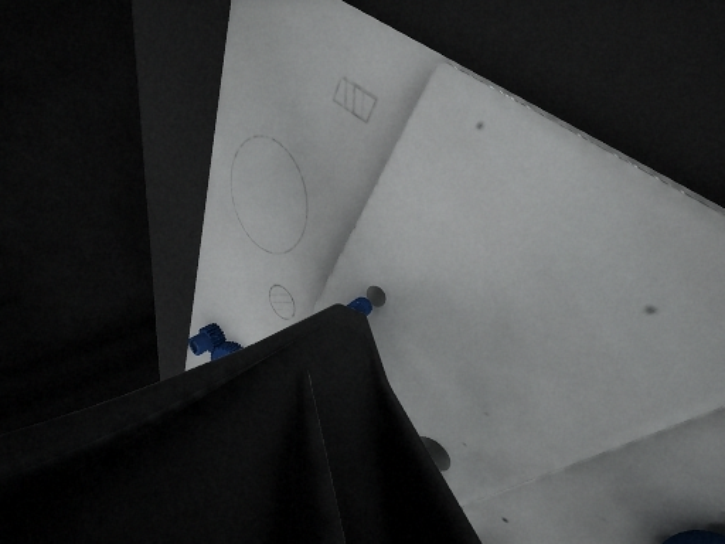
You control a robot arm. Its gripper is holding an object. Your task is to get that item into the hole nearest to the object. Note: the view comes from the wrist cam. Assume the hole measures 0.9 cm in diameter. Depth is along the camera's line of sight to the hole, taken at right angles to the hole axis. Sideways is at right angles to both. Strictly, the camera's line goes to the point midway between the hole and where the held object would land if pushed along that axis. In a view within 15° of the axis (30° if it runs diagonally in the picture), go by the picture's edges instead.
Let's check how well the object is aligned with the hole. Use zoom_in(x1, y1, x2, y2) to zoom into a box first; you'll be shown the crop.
zoom_in(290, 250, 440, 400)
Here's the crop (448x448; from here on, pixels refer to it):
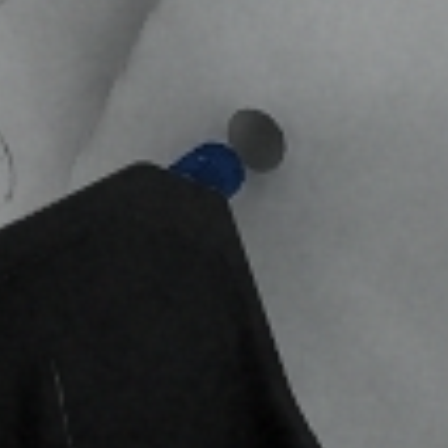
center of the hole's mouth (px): (255,140)
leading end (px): (216,169)
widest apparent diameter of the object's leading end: 60 px
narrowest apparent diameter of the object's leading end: 51 px
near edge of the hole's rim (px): (277,125)
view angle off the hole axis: 39 degrees
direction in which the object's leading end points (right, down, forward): [0.41, -0.22, 0.88]
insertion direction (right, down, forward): [0.55, -0.29, 0.78]
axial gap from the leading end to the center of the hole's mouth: 2.6 mm
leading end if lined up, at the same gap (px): (244,147)
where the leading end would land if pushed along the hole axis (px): (227,162)
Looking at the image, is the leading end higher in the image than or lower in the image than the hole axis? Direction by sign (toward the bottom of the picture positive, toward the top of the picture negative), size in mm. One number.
0.2
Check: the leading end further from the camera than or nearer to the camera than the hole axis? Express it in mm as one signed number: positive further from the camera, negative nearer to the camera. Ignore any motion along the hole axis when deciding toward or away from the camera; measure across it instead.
6.2
